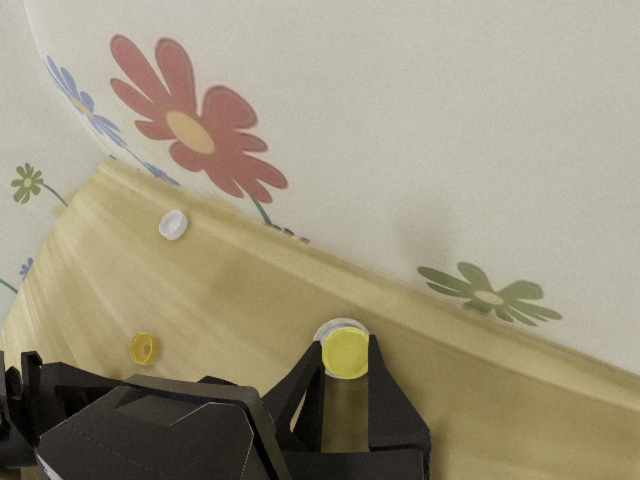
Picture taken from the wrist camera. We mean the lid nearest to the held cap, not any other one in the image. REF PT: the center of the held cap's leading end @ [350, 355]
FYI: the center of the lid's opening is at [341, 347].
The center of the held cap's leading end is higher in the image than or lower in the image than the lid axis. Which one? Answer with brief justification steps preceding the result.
Lower end at [350, 355], lid at [341, 347]
Gap along the axis ≈ 10.4 mm
Pushed straight in, it lands at [351, 357]
Its miss has a component of 9.9 px toward the bottom of the picture
Scale that way ≈ 1.53 px/mm
Offset = 9.9 / 1.53 = 6.5 mm
Answer: lower
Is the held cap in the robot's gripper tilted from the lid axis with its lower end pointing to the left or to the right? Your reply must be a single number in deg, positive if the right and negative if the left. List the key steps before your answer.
Lower end at [350, 355]
10 mm back along its center line: [346, 351]
If it were straight, that would be at [348, 353]
The difference has a component of 1.7 px to the left
At about 1.78 px/mm, that's 1.7 / 1.78 = 1.0 mm
Its top leans asin(1.0 / 10) = 6° that way, so its lower end points to the right
Answer: 6
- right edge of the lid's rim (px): [371, 345]
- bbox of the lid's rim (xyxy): [312, 319, 371, 376]
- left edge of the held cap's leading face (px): [326, 356]
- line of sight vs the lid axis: 11 degrees
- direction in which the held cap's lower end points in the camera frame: [0.29, 0.55, 0.78]
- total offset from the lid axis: 9.0 mm
